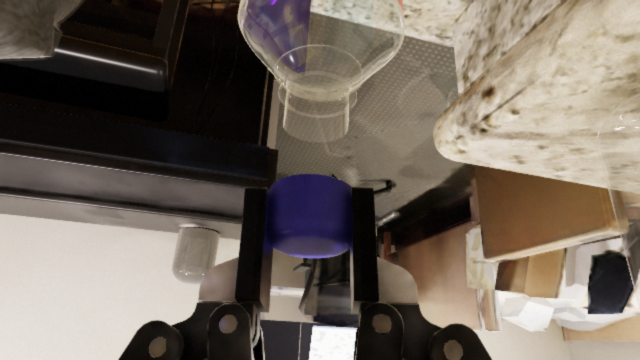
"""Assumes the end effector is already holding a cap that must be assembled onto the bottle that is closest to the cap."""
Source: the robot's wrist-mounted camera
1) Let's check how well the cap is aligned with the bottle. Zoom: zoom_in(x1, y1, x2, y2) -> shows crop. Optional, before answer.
zoom_in(210, 60, 480, 330)
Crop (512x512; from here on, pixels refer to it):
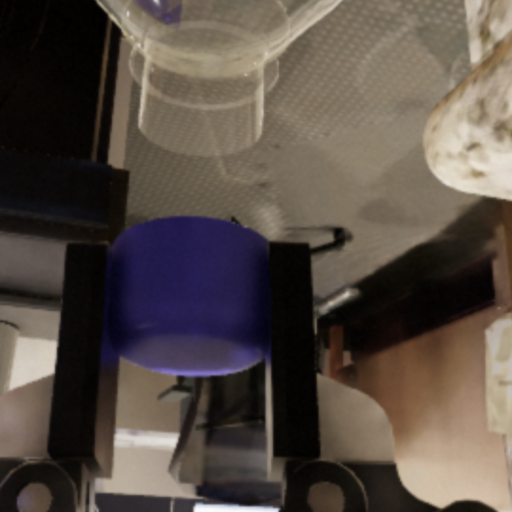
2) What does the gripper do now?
Tilt the cap's rear end 7 deg away from the camera, pivoting on its leading end. Move the cap 1.9 mm away from the camera. Then guide it straight on.
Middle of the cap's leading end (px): [194, 255]
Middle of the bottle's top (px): [200, 128]
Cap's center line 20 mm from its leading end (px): [188, 355]
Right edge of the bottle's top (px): [262, 132]
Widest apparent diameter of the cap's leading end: 164 px
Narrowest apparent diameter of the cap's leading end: 74 px
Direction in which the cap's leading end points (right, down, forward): [0.04, -0.88, 0.48]
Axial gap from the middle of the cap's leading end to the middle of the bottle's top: 28.3 mm
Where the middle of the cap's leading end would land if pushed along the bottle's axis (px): [201, 124]
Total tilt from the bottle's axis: 7 deg
